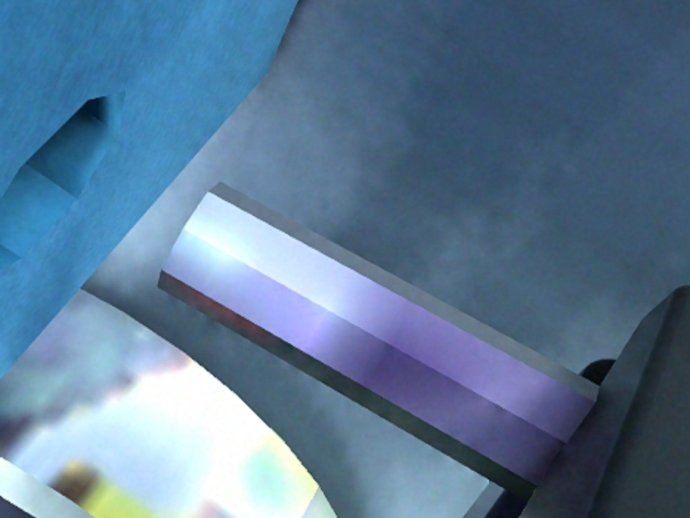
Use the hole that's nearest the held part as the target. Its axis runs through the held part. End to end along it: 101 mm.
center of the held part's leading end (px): (188,233)
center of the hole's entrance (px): (52,185)
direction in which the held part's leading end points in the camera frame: [-0.85, -0.49, -0.19]
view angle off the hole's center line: 76 degrees
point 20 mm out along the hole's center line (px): (396,420)
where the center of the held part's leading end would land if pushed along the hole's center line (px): (77,156)
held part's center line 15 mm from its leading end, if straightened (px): (434,404)

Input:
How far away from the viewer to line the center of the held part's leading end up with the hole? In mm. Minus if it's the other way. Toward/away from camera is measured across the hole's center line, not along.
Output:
-0.4

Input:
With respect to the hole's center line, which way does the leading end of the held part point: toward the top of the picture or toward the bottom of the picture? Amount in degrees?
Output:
6 degrees down

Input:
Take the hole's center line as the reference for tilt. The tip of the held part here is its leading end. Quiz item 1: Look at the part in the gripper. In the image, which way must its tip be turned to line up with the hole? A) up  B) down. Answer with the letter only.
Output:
A

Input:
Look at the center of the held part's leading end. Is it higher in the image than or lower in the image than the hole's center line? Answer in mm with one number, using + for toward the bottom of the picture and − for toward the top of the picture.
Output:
-1.8

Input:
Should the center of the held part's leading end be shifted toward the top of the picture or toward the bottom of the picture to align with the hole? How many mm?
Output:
1.8 mm down
